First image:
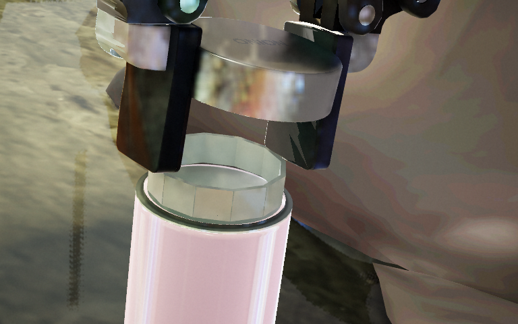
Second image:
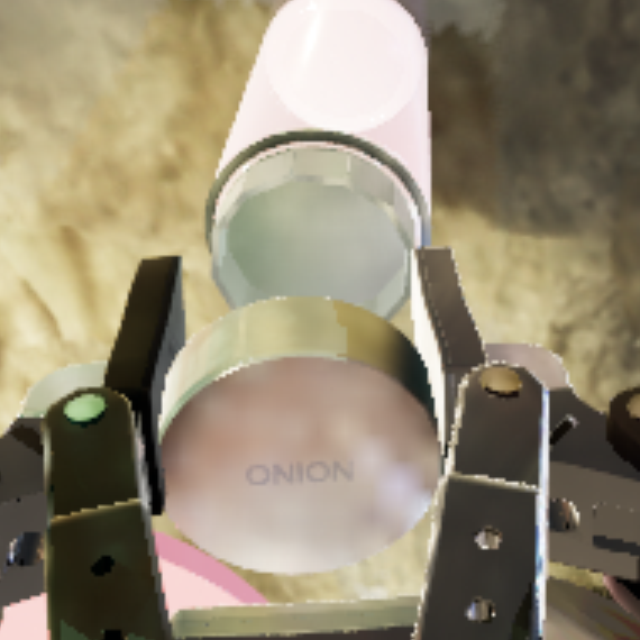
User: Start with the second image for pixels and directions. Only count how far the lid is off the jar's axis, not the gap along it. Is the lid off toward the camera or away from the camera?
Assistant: away from the camera
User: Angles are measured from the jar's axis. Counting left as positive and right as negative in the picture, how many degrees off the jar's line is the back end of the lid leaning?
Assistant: -7°
